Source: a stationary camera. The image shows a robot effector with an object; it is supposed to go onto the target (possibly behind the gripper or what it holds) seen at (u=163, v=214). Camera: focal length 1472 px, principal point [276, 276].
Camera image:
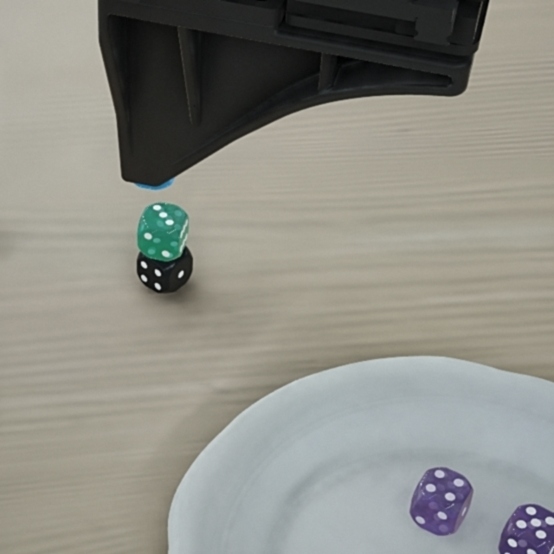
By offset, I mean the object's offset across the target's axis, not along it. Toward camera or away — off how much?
1.1 mm away from the camera.
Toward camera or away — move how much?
1.1 mm toward the camera.
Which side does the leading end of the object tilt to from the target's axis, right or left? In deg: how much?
right, 1°
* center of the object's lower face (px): [153, 177]
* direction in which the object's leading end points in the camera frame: [-0.05, 0.74, 0.67]
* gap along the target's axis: 14.5 mm
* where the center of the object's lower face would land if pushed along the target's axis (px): [153, 212]
